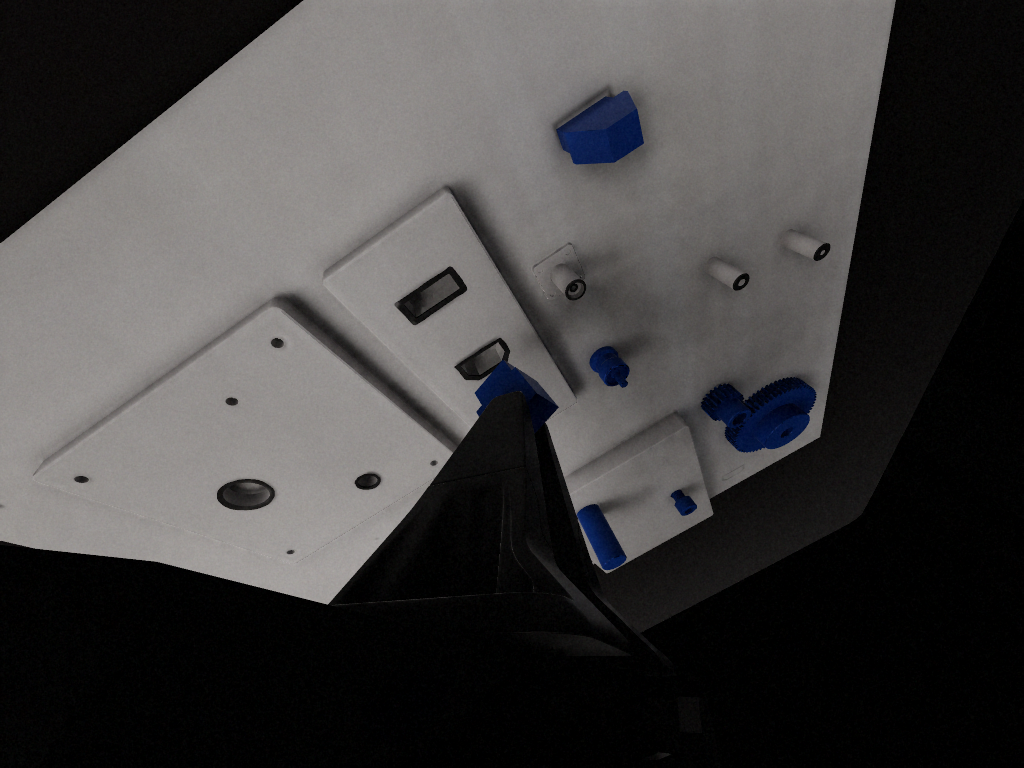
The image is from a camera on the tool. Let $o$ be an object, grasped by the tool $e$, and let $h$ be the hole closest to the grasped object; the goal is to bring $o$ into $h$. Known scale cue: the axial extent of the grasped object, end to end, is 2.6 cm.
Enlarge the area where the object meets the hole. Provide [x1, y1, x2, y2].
[410, 300, 530, 420]
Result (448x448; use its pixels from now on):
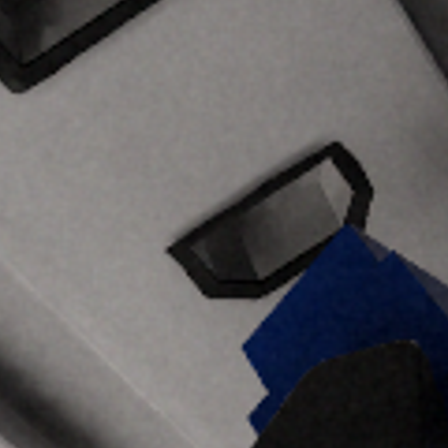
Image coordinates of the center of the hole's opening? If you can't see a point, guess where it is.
(280, 231)
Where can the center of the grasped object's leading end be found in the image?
(321, 302)
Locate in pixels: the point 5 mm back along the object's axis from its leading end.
(341, 330)
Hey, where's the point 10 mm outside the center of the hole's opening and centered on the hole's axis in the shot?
(304, 285)
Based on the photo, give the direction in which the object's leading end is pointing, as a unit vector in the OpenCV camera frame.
[-0.41, -0.55, 0.73]
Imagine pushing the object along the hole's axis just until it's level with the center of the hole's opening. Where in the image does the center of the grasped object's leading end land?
(271, 190)
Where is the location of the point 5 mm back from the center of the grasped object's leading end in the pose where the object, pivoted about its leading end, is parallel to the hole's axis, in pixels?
(335, 333)
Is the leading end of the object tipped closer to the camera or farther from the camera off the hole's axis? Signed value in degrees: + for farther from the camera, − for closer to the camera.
1.1
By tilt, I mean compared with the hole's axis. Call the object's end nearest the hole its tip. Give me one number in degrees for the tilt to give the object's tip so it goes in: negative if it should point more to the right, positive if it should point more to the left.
-7.5°
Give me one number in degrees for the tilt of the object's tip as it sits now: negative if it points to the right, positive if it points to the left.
+7.5°
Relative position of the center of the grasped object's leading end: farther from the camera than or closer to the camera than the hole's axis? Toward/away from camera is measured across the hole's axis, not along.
Closer
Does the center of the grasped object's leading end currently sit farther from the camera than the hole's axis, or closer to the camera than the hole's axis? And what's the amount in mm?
5.7 mm closer
